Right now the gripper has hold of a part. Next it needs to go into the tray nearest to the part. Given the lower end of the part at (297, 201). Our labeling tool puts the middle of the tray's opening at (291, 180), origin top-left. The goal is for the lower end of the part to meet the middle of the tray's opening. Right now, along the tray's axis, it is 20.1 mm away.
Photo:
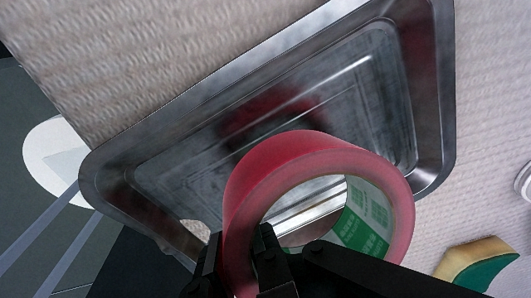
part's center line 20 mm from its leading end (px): (308, 217)
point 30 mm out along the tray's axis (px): (302, 210)
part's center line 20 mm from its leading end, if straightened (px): (305, 224)
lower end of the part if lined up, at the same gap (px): (298, 199)
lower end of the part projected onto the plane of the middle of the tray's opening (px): (290, 182)

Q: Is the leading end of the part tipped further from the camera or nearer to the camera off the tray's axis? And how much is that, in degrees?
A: 13 degrees further

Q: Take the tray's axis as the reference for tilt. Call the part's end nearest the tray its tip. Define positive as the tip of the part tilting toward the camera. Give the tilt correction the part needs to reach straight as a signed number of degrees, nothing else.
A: 13

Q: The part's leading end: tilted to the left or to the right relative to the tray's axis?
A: left

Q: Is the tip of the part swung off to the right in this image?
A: No.

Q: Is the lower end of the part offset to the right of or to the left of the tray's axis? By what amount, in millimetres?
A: 1 mm left

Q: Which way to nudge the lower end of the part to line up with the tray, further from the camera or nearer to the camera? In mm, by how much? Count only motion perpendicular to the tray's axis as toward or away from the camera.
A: 2 mm nearer

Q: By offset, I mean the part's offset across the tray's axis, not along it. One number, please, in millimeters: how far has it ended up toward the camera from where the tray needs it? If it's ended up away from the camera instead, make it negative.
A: -2 mm
